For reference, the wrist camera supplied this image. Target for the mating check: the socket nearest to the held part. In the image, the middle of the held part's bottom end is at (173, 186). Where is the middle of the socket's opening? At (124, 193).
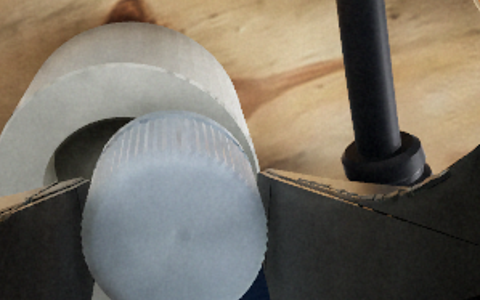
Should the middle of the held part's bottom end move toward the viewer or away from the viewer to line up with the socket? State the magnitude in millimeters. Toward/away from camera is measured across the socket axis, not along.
Away, 3 mm

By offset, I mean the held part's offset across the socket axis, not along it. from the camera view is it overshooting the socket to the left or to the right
to the right

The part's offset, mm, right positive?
10 mm

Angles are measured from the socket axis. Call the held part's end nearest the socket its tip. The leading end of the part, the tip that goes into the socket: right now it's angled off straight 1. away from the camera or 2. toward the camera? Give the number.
1

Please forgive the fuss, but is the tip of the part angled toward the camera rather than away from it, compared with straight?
No
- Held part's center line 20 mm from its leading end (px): (173, 233)
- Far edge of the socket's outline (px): (122, 265)
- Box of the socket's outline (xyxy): [42, 116, 207, 265]
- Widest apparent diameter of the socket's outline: 165 px
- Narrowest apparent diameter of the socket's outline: 147 px
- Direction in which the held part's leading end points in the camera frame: [0.03, -0.18, 0.98]
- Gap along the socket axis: 2 mm
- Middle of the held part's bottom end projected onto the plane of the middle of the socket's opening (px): (172, 180)
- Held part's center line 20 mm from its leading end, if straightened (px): (174, 243)
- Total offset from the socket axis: 10 mm
